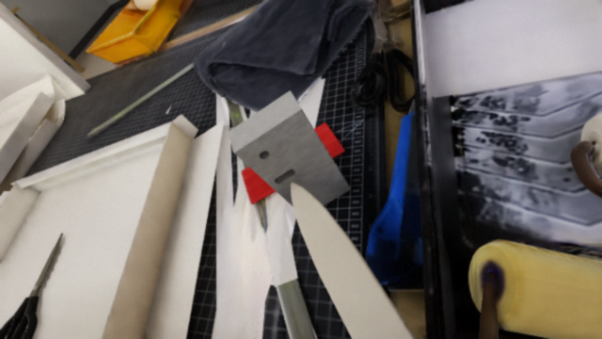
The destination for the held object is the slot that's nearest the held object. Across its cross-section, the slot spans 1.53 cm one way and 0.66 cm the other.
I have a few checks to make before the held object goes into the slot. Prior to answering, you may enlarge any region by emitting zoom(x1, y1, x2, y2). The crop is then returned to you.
zoom(230, 140, 330, 240)
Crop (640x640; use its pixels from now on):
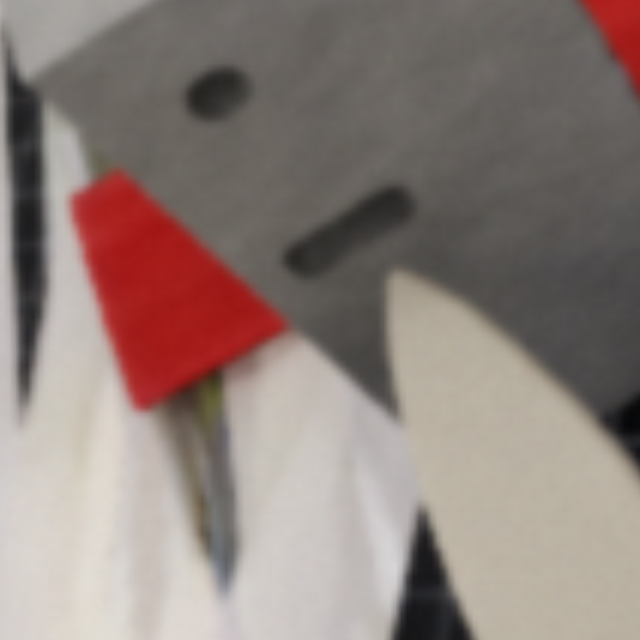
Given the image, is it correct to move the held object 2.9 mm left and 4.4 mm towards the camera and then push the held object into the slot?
No. Swing the held object's back end 4 degrees left, pivoting on its leading end. Turn it 2 degrees clockwise, as seen from its back end. Then make that move, and push it straight in.
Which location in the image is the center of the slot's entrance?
[350, 233]
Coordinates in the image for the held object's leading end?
[398, 273]
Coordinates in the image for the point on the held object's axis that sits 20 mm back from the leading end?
[477, 411]
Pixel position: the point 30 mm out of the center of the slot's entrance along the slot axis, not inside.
[447, 455]
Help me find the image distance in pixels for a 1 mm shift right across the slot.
9.5
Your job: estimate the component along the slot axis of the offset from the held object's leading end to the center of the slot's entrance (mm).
4.1
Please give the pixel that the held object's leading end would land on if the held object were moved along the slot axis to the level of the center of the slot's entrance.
[386, 246]
